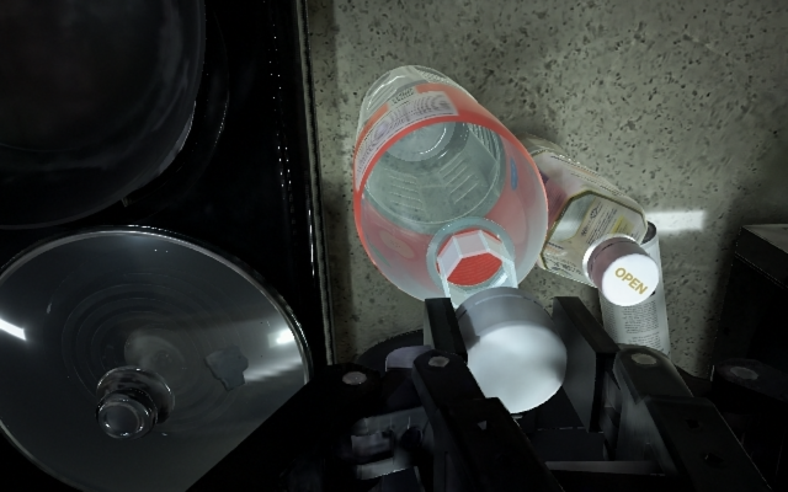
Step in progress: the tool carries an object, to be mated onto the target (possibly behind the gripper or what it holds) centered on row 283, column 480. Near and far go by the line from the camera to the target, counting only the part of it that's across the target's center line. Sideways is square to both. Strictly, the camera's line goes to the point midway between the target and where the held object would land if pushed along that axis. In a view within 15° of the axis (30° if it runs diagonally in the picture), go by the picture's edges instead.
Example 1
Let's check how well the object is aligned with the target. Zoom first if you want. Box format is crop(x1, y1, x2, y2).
crop(420, 220, 600, 400)
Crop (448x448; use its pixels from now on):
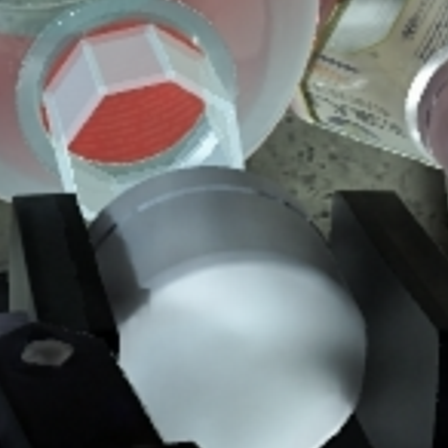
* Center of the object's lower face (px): (197, 277)
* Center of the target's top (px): (150, 159)
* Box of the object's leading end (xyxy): [68, 164, 324, 383]
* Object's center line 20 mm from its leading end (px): (234, 376)
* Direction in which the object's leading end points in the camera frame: [-0.04, -0.40, 0.92]
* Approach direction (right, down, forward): [-0.04, -0.38, 0.92]
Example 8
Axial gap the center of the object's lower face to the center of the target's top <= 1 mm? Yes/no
No
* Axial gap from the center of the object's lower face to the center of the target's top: 21 mm
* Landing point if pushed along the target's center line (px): (164, 194)
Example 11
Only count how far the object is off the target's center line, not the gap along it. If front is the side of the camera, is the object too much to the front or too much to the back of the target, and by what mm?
Too much to the back, 6 mm.
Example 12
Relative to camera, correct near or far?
Near
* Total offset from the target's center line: 6 mm
